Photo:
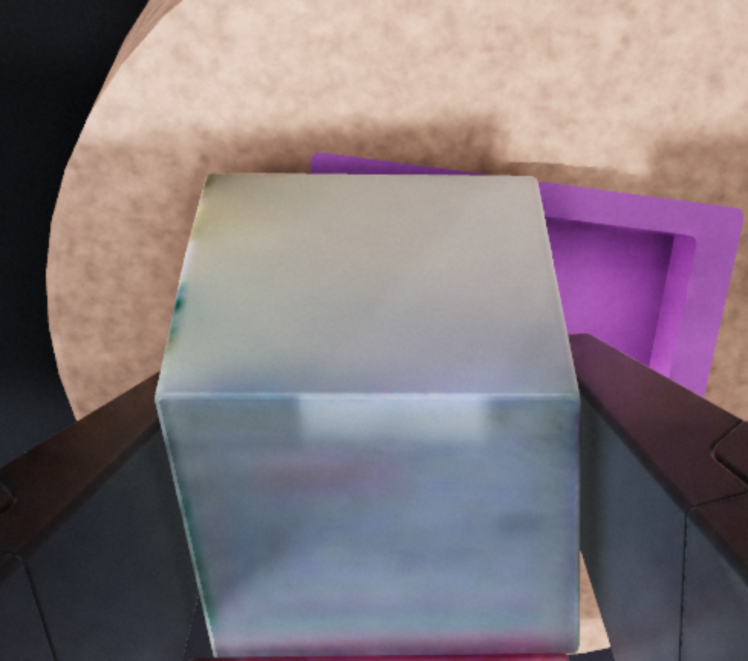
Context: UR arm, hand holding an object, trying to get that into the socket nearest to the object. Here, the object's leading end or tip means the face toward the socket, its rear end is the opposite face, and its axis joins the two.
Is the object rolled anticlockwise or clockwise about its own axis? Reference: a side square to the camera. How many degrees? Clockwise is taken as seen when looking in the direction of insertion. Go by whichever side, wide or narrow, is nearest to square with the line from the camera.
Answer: 3° anticlockwise
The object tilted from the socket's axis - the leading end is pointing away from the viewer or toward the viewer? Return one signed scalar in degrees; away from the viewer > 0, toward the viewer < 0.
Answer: 0
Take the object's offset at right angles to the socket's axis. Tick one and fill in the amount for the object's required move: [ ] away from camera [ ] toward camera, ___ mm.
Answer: Away from camera, 10.1 mm
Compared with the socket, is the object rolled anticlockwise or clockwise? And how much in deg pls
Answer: 7° anticlockwise
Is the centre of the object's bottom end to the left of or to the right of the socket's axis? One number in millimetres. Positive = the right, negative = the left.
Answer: -15.5
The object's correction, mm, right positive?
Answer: 15.5 mm
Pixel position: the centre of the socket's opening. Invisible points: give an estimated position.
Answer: (511, 342)
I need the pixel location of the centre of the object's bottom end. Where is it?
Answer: (383, 295)
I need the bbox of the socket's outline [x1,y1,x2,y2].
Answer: [332, 193, 709, 473]
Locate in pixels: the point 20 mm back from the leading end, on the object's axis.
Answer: (382, 394)
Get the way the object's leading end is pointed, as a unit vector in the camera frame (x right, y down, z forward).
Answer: [-0.03, -0.55, 0.83]
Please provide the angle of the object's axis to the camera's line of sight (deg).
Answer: 32
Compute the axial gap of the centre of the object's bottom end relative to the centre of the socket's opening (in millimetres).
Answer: 3.9
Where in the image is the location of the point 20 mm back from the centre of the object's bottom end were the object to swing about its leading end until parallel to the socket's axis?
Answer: (379, 394)
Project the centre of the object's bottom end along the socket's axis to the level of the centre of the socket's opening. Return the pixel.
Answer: (383, 278)
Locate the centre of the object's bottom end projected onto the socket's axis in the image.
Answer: (513, 359)
